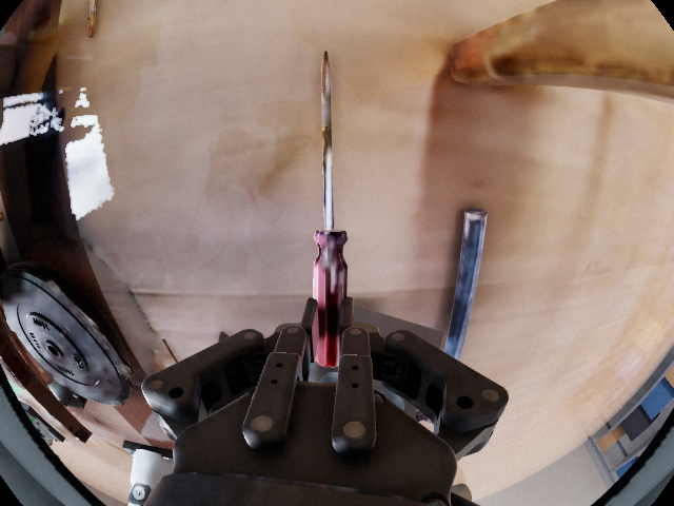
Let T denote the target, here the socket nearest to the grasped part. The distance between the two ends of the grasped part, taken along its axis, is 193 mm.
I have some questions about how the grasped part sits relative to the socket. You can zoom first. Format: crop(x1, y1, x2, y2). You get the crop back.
crop(230, 230, 420, 420)
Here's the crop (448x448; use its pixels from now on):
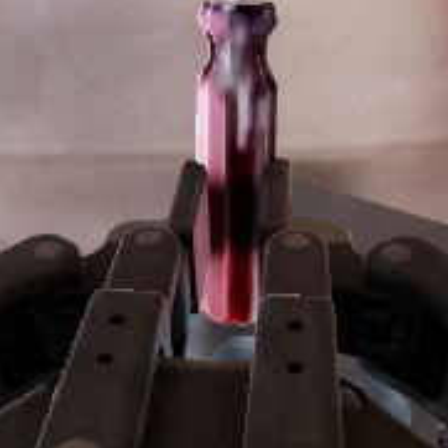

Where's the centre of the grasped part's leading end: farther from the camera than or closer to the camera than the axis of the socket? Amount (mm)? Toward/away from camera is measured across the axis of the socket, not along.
farther, 8.9 mm

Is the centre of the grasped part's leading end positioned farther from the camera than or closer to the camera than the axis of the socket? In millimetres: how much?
farther, 8.9 mm

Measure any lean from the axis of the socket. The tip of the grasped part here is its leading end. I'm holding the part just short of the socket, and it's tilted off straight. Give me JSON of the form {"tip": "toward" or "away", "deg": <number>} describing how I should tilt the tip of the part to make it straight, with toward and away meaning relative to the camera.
{"tip": "away", "deg": 19}

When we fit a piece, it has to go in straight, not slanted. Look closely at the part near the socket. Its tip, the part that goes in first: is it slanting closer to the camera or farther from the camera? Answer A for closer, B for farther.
A

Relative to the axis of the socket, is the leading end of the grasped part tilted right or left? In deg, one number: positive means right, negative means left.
-3

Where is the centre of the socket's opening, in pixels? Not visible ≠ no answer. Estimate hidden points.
(249, 366)

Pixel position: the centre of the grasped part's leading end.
(235, 311)

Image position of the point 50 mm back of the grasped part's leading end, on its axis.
(235, 139)

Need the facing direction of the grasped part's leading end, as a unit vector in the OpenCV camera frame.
[-0.01, 0.98, 0.18]

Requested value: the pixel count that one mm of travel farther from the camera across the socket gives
2.9

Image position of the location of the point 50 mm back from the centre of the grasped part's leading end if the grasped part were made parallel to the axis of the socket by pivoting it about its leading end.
(226, 172)

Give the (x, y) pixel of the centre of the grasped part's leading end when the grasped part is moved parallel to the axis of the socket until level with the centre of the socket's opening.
(237, 342)

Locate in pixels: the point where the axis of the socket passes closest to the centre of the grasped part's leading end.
(248, 337)
